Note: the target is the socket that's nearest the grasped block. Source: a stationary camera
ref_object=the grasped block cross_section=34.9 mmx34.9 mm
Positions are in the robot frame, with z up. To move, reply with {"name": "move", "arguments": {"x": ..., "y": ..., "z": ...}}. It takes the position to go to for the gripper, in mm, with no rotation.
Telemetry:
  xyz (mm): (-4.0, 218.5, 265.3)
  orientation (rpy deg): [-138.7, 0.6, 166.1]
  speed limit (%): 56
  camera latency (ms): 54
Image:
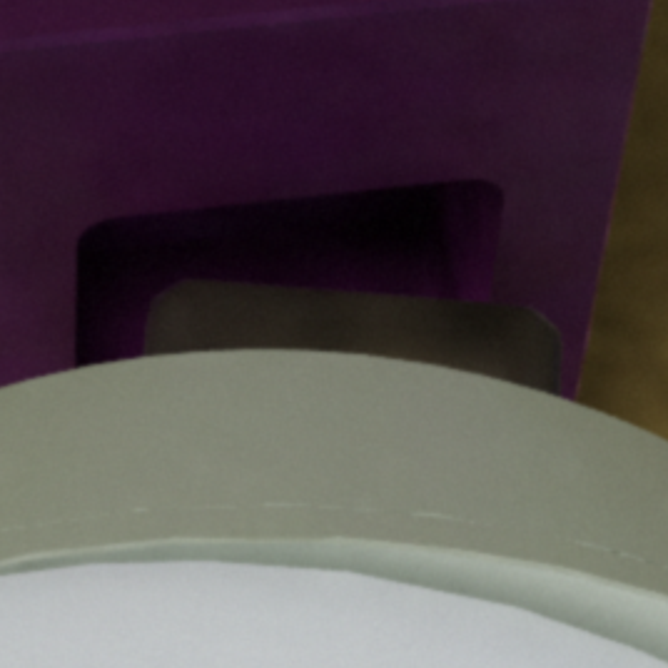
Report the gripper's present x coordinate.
-4.0
